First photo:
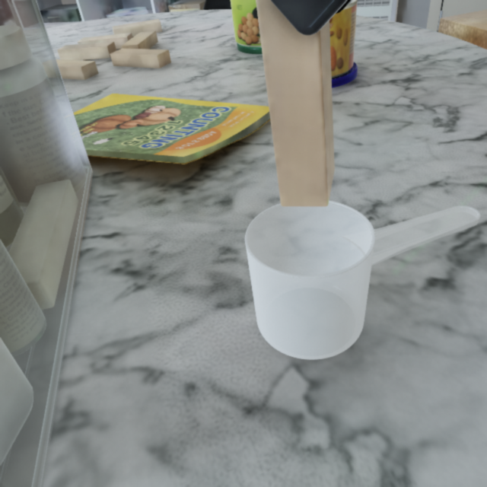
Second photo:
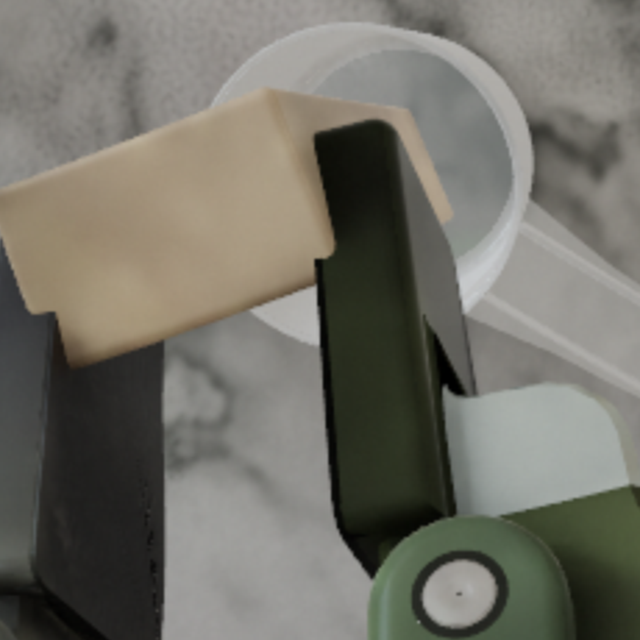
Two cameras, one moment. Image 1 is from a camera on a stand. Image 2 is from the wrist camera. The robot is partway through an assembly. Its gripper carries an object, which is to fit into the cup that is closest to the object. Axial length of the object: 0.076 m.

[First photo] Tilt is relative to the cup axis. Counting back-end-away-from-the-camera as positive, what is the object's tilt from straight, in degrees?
2 degrees
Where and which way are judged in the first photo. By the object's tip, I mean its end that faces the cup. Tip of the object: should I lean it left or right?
Left.
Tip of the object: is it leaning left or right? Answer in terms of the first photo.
Right.
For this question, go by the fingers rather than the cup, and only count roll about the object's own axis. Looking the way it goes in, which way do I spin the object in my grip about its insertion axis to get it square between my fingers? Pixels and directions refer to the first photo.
Clockwise
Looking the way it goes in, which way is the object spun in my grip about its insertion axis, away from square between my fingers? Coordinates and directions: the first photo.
Counterclockwise
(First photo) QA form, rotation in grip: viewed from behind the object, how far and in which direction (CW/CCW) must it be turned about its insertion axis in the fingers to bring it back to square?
8° CW
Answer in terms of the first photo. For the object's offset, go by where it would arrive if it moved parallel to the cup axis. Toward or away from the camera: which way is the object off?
Away from the camera
